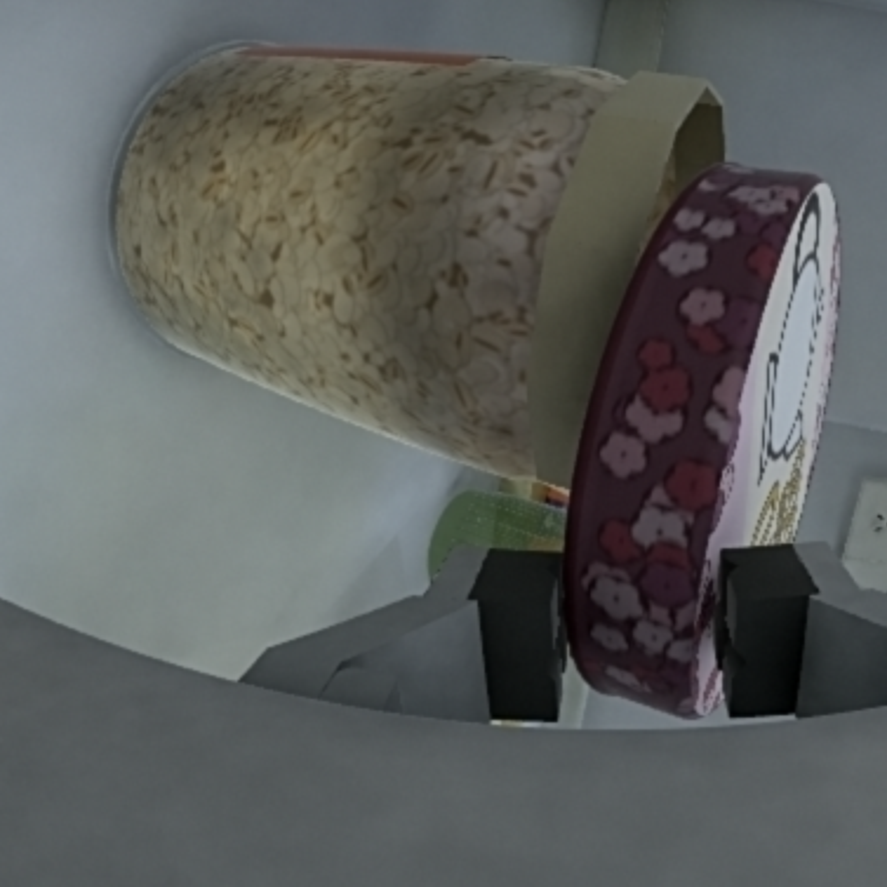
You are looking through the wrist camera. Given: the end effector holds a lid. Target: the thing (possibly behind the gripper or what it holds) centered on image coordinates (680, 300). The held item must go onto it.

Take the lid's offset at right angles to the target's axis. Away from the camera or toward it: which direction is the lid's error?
Toward the camera.

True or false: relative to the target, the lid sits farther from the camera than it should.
False

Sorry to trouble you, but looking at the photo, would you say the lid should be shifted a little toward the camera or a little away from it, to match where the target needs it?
away

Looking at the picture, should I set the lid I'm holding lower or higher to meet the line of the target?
higher

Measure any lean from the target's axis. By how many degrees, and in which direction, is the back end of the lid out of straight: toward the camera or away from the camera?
10°, toward the camera
